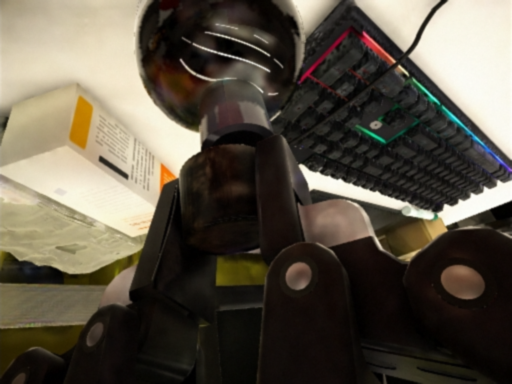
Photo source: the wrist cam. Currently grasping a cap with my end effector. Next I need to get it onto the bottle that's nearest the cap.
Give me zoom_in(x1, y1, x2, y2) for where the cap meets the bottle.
zoom_in(130, 40, 310, 220)
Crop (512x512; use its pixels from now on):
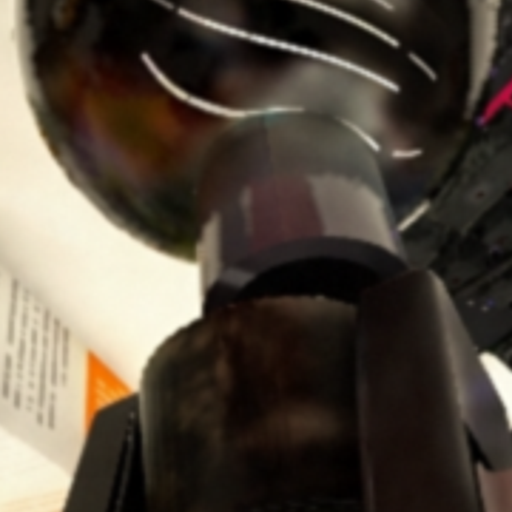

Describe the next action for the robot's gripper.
Move the cap 4.6 mm right and 2.6 mm closer to the camera. Then slide it straight on.

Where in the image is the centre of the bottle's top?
(310, 311)

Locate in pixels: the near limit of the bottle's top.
(301, 237)

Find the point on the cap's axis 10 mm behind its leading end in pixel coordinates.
(287, 466)

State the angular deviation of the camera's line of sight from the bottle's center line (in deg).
53.2 degrees

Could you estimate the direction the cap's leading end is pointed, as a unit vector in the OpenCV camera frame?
[-0.17, -0.86, 0.48]

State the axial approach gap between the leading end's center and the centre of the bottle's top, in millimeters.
5.9 mm

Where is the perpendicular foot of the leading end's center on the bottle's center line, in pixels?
(318, 358)

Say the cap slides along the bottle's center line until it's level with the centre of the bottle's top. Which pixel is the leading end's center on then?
(268, 333)
